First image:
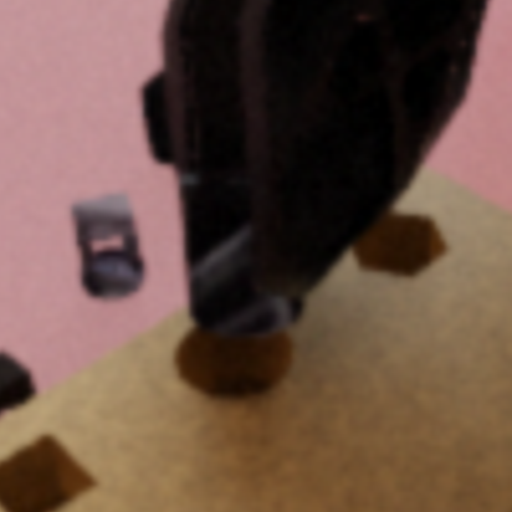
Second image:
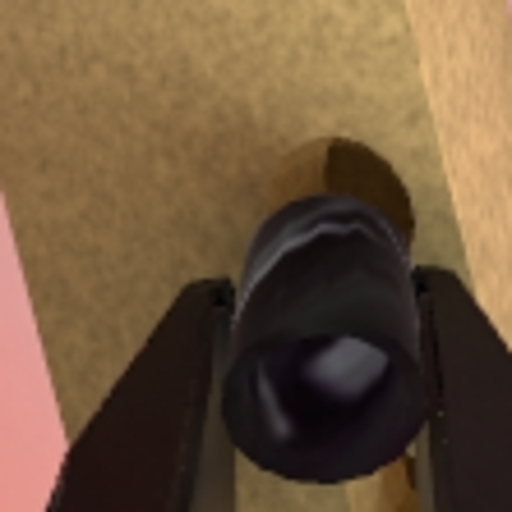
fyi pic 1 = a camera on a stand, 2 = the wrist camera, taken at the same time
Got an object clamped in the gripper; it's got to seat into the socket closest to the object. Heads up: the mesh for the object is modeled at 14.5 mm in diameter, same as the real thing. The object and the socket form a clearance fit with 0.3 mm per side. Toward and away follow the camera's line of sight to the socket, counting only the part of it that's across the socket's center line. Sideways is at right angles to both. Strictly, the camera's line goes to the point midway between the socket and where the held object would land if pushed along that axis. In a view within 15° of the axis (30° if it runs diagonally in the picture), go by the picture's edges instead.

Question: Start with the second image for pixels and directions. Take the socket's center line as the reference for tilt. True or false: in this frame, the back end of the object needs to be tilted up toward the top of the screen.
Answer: True

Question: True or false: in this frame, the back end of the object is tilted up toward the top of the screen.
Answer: False

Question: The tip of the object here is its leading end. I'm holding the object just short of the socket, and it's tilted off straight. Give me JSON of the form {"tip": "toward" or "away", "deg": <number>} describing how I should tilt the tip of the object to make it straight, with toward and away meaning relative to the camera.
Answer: {"tip": "toward", "deg": 13}

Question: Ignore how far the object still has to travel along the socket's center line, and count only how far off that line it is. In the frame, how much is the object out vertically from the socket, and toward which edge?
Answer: 2.0 mm, toward the bottom edge
